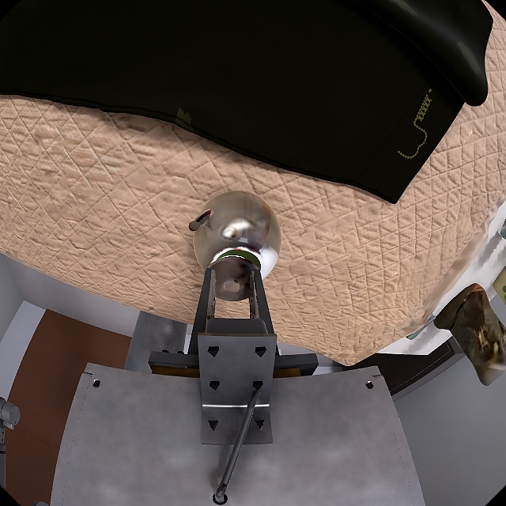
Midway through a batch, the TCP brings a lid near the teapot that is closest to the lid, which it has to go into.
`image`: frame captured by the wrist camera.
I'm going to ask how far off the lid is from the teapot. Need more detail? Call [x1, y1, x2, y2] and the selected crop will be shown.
[180, 190, 280, 290]
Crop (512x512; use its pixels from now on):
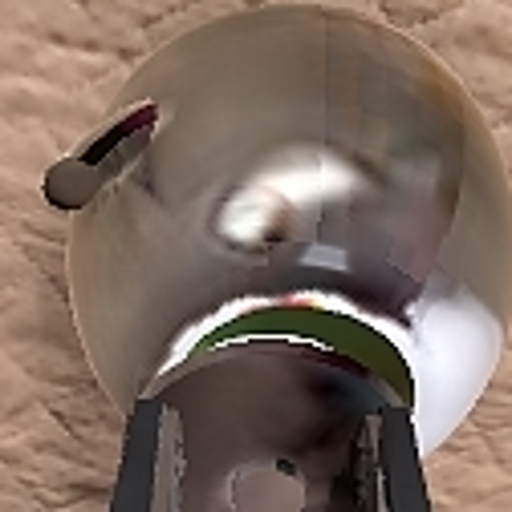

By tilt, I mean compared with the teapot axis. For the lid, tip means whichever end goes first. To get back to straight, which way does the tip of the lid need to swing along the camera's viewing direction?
Toward the camera

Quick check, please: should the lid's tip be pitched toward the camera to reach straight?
Yes

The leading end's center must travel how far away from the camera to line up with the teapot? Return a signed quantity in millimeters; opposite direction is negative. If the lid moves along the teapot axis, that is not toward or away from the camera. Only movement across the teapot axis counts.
0.1

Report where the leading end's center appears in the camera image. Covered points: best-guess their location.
(270, 423)

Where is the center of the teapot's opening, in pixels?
(294, 400)

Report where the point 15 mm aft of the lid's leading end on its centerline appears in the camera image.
(269, 486)

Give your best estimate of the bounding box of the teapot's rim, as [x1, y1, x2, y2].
[173, 306, 415, 483]

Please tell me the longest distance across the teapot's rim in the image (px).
242 px

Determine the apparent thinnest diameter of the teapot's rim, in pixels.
178 px

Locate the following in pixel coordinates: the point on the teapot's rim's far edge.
(293, 484)

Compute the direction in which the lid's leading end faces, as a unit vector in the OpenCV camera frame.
[-0.06, -0.57, 0.82]

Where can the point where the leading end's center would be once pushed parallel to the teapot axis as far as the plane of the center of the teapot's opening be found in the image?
(270, 399)
